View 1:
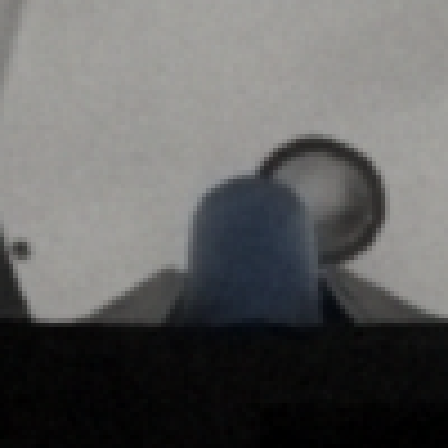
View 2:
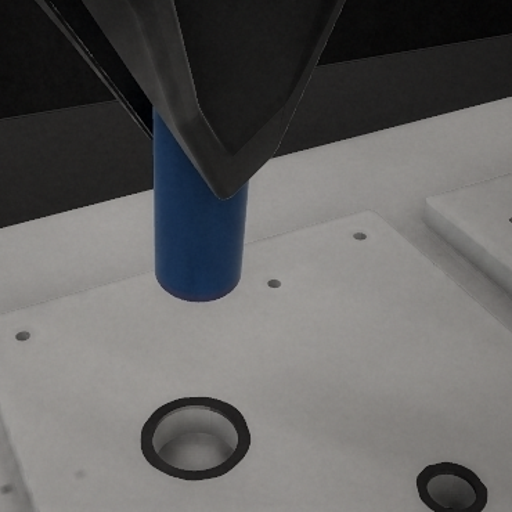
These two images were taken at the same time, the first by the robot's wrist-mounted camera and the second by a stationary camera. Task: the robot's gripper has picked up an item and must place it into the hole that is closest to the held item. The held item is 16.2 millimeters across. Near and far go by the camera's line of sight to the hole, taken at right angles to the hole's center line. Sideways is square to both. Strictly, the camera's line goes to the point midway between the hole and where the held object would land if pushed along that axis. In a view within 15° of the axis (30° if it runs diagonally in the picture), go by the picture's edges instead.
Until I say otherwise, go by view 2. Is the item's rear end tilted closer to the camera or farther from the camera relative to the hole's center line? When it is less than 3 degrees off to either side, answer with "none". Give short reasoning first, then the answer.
If it were straight, the item would be seen about 53° from end-on
It's seen about 43° from end-on
Its rear end leans 53 - 43 = 10° closer to the camera, so its leading end points farther from the camera
Final answer: closer
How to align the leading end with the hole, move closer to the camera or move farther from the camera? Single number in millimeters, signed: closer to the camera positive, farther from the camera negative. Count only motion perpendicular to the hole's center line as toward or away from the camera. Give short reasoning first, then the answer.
View 2: leading end at (197, 271), hole at (195, 436)
View 1: leading end at (251, 229), hole at (317, 204)
Let g be the gap along the axis, d the offset away from view 2's camera, and s the offset to the right in view 2
s ≈ 1.7 mm
In view 2 it looks 29.7 mm out along the axis: 0.68 g + 0.73 d = 29.7
In view 1 it looks -6.5 mm across the axis (right is positive): -0.97 d + 0.23 s = -6.5
Solving: g = 36.0 mm, d = 7.1 mm
Final answer: +7.1
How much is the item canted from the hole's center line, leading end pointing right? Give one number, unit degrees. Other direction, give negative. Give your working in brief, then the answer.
Leading end at (197, 271)
20 mm back along its center line: (200, 191)
If it were straight, that would be at (194, 179)
The difference has a component of 5.4 px right
At about 5.78 px/mm, that's 5.4 / 5.78 = 0.9 mm
Its rear end leans asin(0.9 / 20) = 3° that way, so its leading end points left
Final answer: -3
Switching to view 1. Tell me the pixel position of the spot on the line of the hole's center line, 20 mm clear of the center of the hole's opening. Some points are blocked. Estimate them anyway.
(301, 238)
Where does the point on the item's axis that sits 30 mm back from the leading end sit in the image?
(253, 315)
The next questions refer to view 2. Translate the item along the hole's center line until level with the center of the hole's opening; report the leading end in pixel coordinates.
(202, 410)
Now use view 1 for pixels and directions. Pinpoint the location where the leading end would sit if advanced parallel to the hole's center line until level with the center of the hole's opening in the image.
(288, 169)
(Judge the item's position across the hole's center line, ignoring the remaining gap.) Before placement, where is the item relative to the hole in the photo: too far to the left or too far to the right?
It's too far to the left.
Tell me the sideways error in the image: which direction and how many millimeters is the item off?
Left, 6.7 mm
